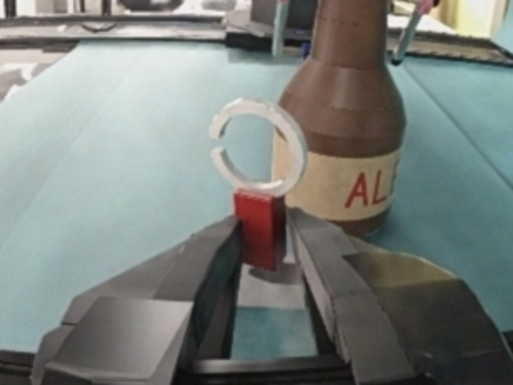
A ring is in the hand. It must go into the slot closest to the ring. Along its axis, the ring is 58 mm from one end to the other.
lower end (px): [263, 260]
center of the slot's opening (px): [289, 273]
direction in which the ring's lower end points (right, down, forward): [0.02, 0.90, 0.44]
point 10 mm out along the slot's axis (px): [291, 251]
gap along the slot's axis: 7.7 mm
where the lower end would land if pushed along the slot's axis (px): [262, 277]
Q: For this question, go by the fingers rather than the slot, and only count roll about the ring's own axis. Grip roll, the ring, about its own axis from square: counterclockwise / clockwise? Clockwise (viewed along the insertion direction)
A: clockwise
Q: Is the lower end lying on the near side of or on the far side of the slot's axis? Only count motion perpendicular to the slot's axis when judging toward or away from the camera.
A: near side
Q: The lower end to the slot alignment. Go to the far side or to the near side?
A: far side
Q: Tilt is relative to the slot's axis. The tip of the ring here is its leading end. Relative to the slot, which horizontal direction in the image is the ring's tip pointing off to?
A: Right
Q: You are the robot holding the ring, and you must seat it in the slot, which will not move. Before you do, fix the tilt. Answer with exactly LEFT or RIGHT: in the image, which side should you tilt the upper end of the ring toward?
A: RIGHT
